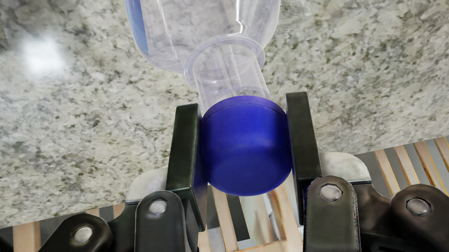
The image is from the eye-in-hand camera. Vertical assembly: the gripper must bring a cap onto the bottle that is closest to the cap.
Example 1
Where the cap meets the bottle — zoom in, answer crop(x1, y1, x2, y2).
crop(180, 50, 370, 240)
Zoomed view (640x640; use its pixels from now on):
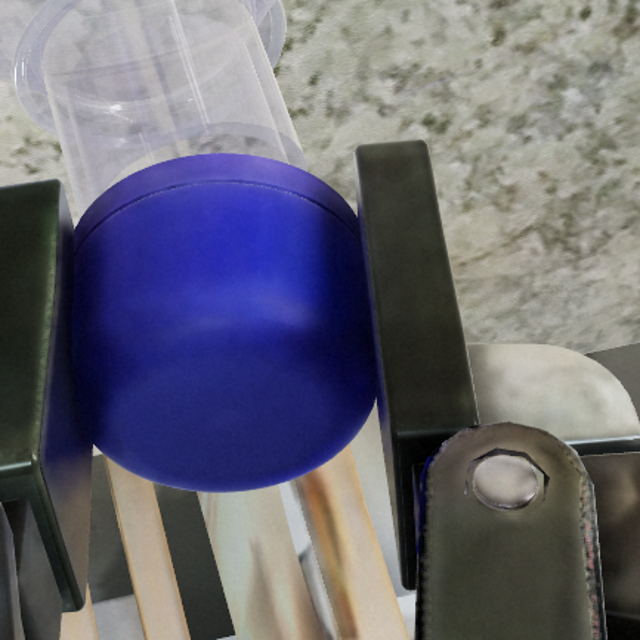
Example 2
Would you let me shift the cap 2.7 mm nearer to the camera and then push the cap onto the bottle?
No. That move goes the wrong way. Tilt the cap's tail end 10° to the right and 13° further from the camera, pivoting on its leading end. Shift the cap 2.7 mm further from the camera. Then guide it straight on.
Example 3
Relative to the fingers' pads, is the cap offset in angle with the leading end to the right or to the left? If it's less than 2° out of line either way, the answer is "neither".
neither
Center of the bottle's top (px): (194, 199)
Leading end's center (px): (216, 262)
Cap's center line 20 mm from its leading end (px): (224, 416)
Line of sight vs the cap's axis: 46°
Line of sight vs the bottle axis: 55°
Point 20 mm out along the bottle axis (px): (243, 355)
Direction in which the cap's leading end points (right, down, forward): [-0.01, -0.72, 0.70]
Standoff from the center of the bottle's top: 10.2 mm
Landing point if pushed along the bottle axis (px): (192, 185)
